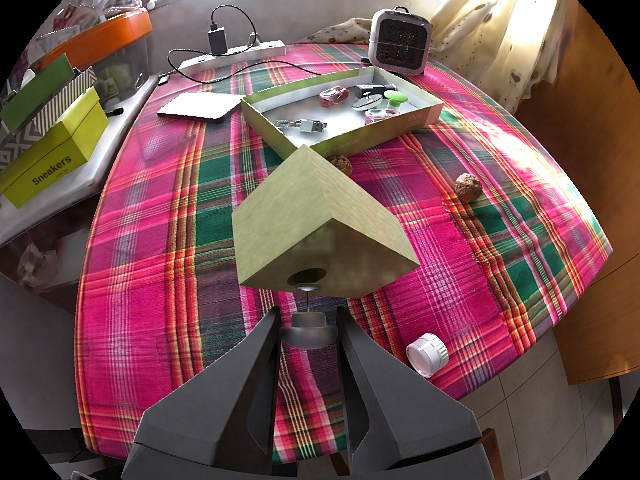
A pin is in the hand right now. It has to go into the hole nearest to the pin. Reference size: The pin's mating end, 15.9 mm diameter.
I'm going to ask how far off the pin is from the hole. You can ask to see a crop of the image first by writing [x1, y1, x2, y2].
[260, 260, 370, 370]
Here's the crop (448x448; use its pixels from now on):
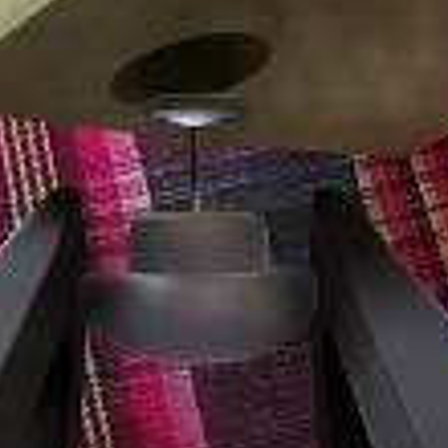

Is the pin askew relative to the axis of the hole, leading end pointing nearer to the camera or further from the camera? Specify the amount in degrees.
Nearer, 12°

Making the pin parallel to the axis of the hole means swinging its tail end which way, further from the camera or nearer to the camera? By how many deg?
Nearer, 12°

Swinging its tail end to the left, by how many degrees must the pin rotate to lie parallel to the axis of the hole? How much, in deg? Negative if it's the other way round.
-14

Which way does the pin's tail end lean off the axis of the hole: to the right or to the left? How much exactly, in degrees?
Left, 14°
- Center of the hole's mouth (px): (191, 71)
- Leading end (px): (193, 96)
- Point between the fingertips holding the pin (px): (197, 230)
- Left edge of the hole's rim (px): (110, 93)
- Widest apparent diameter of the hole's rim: 167 px
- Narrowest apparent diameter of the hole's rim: 61 px
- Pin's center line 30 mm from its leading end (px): (200, 360)
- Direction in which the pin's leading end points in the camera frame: [-0.03, -0.95, 0.31]
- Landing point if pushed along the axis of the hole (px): (186, 70)
